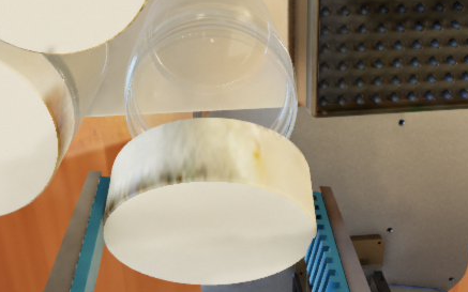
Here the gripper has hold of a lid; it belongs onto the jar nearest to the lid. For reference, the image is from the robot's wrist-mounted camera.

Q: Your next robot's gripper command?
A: Swing the lid's tail end 3 degrees to the right and 24 degrees nearer to the camera, pivoting on its leading end. Shift the lid 17.0 mm nearer to the camera. Then guide it straight on.

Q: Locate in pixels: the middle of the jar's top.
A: [212, 113]

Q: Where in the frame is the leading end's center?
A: [211, 181]

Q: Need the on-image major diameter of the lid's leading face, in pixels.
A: 197

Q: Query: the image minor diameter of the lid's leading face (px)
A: 112

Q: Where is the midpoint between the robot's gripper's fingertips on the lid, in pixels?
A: [210, 202]

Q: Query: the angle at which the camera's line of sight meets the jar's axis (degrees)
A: 25

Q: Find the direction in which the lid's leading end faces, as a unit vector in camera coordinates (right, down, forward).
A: [-0.03, -0.73, 0.68]

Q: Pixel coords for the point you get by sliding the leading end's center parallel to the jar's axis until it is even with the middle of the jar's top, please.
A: [211, 159]

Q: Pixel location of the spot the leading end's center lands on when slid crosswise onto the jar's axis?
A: [212, 132]
